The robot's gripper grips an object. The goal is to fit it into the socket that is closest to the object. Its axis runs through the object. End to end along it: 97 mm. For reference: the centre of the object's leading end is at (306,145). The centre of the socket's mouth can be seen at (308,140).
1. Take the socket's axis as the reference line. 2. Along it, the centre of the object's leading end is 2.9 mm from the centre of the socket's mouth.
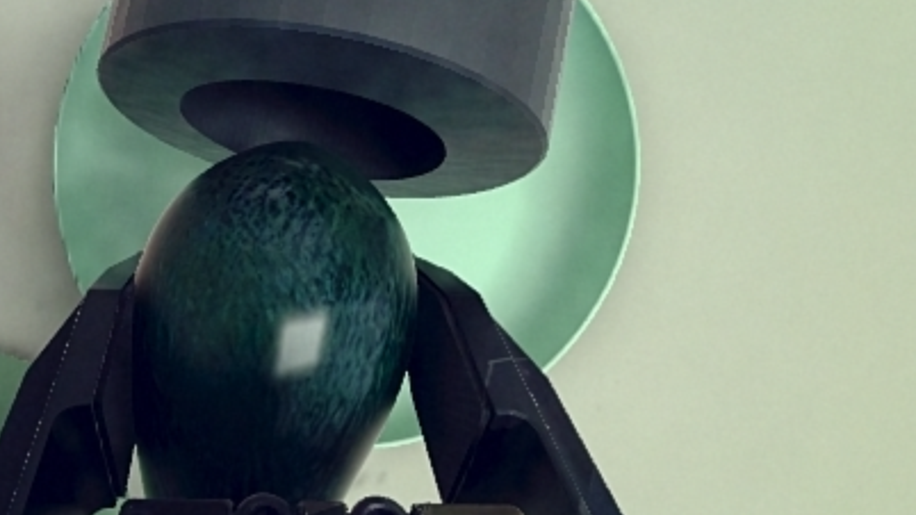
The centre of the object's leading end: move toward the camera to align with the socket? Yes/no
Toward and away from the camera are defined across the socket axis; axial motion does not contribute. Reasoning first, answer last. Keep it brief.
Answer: Leading end at (306,145), socket at (308,140)
Gap along the axis ≈ 2.9 mm
Pushed straight in, it lands at (308,131)
Its miss has a component of 8.0 px toward the camera
Scale that way ≈ 1.51 px/mm
Offset = 8.0 / 1.51 = 5.3 mm
Answer: no

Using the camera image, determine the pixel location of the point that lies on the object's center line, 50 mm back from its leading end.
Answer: (257,378)

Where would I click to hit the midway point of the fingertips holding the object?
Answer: (269,272)

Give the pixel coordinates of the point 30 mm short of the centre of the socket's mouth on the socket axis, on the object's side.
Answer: (281,272)

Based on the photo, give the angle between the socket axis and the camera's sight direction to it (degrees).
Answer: 72°

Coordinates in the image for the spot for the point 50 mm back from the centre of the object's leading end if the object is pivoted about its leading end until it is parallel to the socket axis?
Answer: (257,378)
